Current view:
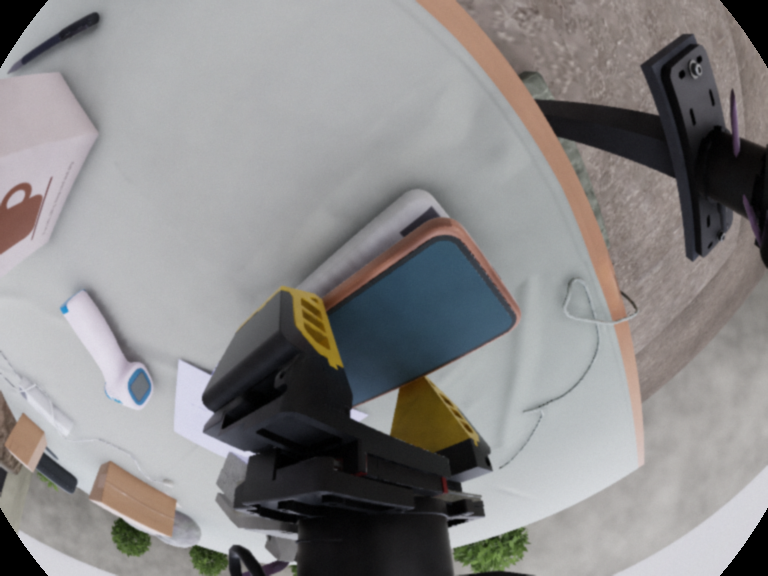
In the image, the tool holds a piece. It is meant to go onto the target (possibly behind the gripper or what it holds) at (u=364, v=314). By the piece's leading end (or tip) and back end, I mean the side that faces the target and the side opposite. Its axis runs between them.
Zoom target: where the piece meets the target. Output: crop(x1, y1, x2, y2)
crop(140, 120, 550, 530)
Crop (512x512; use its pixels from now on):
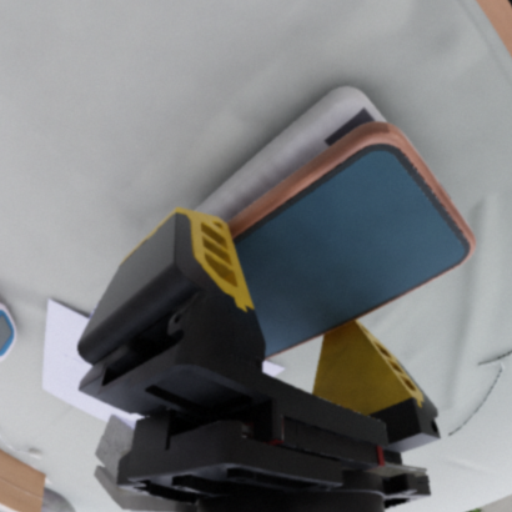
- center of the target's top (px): (280, 242)
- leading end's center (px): (282, 277)
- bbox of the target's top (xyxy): [145, 97, 437, 335]
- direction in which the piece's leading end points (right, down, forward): [-0.02, -0.63, 0.77]
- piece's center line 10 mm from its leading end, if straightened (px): (282, 292)
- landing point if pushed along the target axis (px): (282, 256)
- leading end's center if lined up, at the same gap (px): (281, 263)

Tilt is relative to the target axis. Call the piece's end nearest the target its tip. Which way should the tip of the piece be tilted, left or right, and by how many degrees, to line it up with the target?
Left, 2 degrees

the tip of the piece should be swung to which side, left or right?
left

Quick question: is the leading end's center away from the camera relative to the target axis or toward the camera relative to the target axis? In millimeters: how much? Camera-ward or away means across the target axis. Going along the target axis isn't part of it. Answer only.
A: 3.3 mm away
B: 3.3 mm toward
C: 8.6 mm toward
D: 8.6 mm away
D

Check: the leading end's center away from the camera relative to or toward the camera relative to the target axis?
away

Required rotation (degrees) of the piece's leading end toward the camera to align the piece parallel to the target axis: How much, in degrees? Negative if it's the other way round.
-6

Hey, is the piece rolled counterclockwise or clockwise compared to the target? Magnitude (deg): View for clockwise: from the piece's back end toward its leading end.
0°
